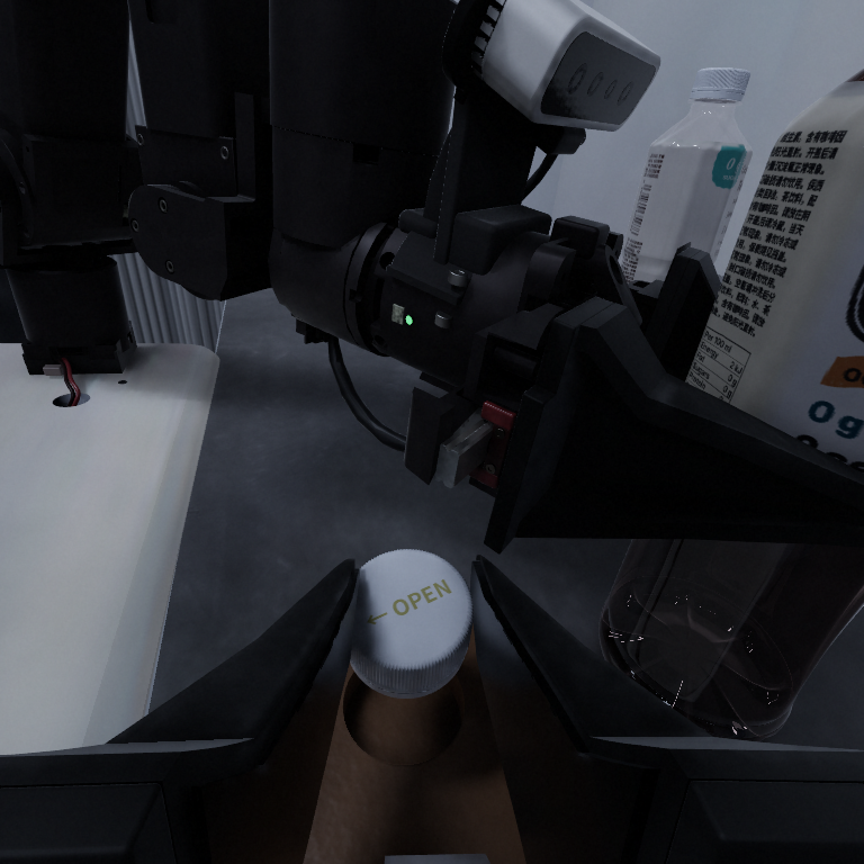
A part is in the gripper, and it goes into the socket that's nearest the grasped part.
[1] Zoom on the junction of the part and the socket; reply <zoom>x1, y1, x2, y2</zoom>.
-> <zoom>280, 530, 560, 810</zoom>
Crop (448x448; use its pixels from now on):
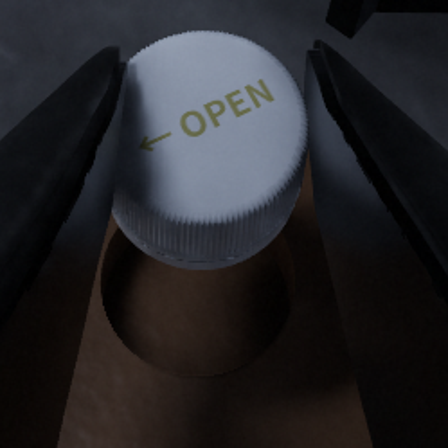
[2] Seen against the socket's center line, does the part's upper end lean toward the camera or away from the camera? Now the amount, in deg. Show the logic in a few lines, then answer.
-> If it were straight, the part would be seen about 37° from end-on
It's seen about 26° from end-on
Its upper end leans 37 - 26 = 11° toward the camera, so its lower end points away from the camera
So: Toward, 11°
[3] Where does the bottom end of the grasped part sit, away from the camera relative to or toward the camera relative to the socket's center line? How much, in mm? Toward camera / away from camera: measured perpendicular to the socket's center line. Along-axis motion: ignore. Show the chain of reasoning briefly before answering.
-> Lower end at (202, 166), socket at (198, 271)
Gap along the axis ≈ 25.6 mm
Pushed straight in, it lands at (195, 265)
Its miss has a component of 5.7 px away from the camera
Scale that way ≈ 5.75 px/mm
Offset = 5.7 / 5.75 = 1.0 mm
So: Away, 1.0 mm
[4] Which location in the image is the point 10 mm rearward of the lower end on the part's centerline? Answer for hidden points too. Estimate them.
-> (204, 133)
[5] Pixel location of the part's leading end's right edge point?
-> (300, 172)
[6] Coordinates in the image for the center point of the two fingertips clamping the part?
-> (205, 83)
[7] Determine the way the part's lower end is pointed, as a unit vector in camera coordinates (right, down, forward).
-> [-0.06, 0.75, 0.66]
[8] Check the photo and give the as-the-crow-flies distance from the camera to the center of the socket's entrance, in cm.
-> 15.2 cm
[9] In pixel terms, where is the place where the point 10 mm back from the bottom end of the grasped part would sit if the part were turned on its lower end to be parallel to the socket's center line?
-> (205, 122)
